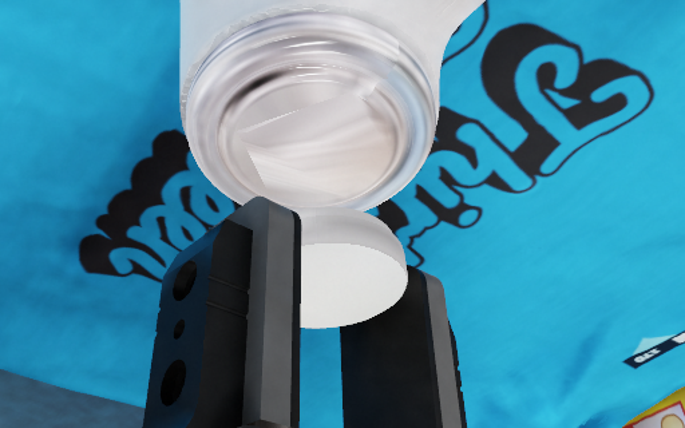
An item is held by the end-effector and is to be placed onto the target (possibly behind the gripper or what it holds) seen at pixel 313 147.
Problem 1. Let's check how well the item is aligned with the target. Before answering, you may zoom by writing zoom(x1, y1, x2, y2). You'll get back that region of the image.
zoom(120, 0, 530, 410)
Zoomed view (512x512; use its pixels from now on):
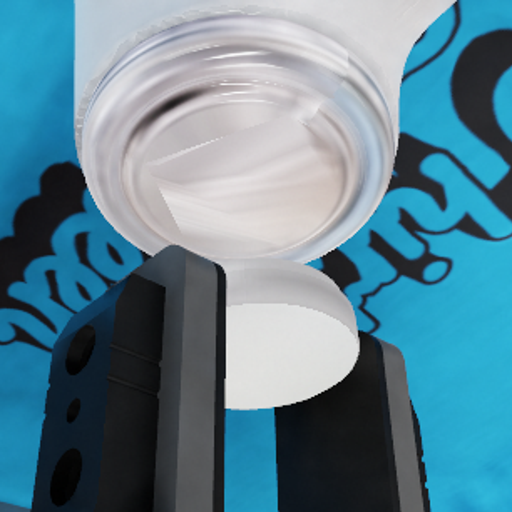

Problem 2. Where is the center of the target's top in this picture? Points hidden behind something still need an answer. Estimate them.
(241, 183)

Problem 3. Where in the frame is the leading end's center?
(252, 313)

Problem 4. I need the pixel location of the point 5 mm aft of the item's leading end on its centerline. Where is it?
(254, 341)

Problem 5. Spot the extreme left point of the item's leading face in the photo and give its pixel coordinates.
(159, 318)

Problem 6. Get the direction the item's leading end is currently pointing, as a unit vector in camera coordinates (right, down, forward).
[-0.08, -0.80, 0.59]

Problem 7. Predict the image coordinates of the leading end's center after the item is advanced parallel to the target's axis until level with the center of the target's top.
(245, 170)

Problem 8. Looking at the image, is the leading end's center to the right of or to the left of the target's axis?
Right

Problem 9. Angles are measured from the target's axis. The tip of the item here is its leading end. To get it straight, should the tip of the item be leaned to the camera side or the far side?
Lean it 6.7° to the far side.

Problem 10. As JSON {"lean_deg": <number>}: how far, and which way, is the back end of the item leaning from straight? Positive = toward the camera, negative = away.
{"lean_deg": -6.7}

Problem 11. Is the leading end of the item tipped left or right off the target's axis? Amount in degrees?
1.0 degrees left

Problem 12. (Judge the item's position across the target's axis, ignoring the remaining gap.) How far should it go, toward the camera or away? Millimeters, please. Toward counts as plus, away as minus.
-3.0 mm

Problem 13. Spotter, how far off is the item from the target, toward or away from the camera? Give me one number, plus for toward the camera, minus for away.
+3.0 mm
